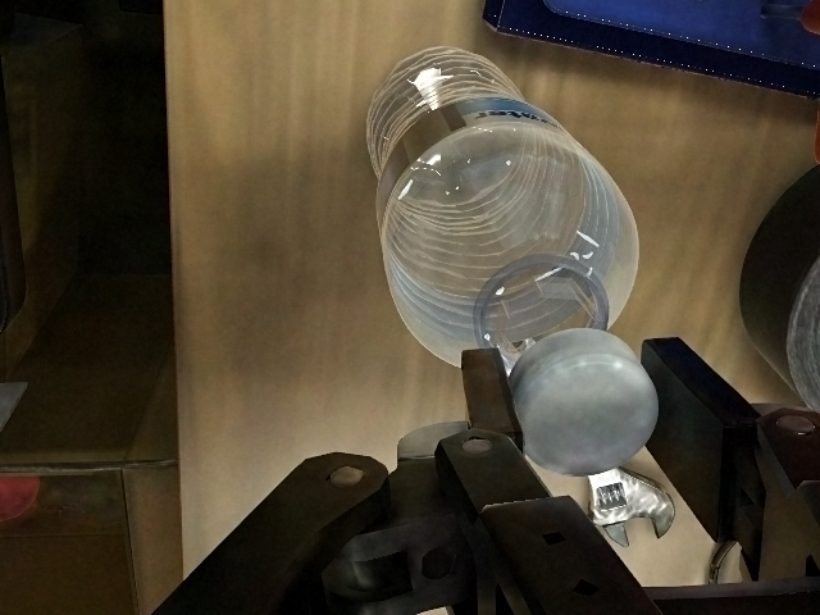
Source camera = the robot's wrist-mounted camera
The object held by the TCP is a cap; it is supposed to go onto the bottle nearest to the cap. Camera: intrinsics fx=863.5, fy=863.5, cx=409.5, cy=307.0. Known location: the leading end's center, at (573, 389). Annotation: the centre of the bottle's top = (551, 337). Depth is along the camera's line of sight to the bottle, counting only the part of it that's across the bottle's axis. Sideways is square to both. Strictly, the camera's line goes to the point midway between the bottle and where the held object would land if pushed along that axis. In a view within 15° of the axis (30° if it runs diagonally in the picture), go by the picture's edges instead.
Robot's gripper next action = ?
Shift the cap 2.7 mm towards the camera. Then guide it straight on.
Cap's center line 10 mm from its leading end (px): (585, 420)
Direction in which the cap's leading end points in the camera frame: [-0.05, -0.48, 0.88]
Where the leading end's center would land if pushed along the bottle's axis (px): (555, 348)
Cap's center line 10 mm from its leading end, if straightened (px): (587, 418)
